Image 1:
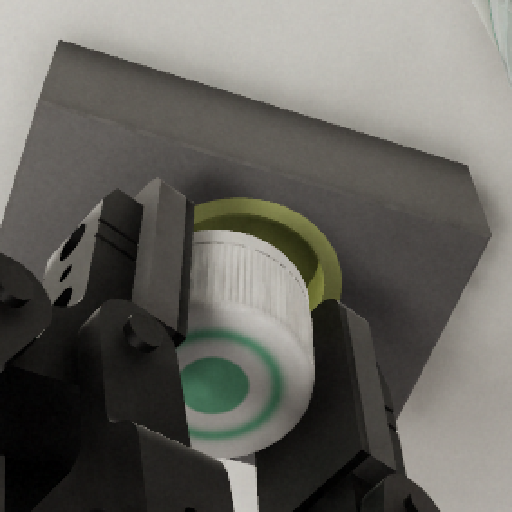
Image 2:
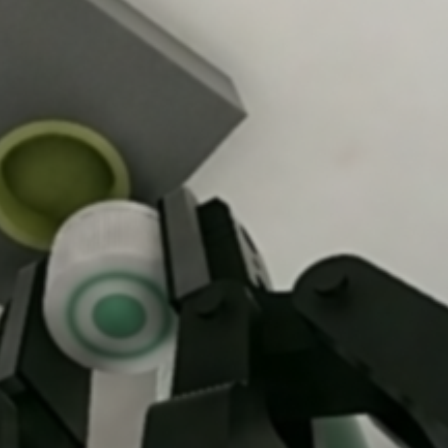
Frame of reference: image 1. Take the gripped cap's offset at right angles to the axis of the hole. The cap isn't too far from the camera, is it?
No, it isn't.

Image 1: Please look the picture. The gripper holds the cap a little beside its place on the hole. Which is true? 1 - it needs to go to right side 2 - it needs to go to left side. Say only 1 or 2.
1

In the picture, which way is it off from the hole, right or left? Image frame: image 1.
left
